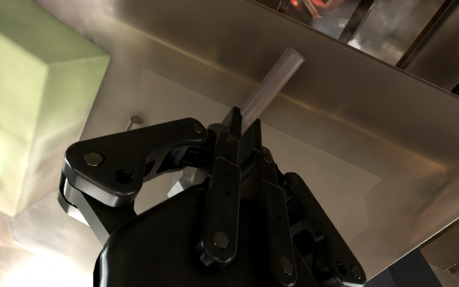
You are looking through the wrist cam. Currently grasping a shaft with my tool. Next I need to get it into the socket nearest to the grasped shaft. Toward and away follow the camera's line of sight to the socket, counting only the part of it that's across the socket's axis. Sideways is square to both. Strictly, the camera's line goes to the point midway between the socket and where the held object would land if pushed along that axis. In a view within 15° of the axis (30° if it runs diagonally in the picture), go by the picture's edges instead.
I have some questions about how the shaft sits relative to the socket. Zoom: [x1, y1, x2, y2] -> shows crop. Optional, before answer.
[140, 130, 240, 230]
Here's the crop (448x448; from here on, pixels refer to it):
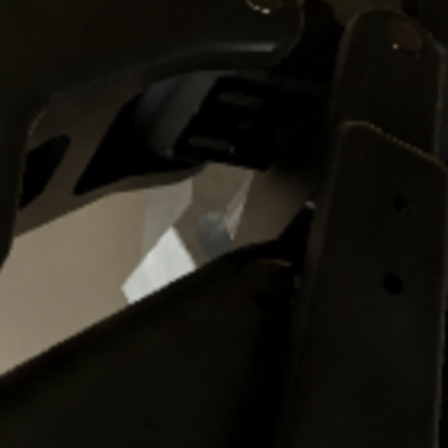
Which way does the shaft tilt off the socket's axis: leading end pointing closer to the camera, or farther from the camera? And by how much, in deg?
2.3° farther
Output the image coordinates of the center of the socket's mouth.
[224, 239]
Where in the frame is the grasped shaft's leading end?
[251, 228]
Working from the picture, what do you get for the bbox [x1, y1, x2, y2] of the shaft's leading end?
[223, 202, 279, 254]
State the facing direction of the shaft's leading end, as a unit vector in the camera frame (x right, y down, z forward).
[-0.54, 0.67, 0.51]
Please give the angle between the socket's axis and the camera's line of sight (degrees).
47.0
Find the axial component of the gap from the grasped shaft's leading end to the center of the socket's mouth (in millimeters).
7
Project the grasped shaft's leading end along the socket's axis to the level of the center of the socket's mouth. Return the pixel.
[233, 248]
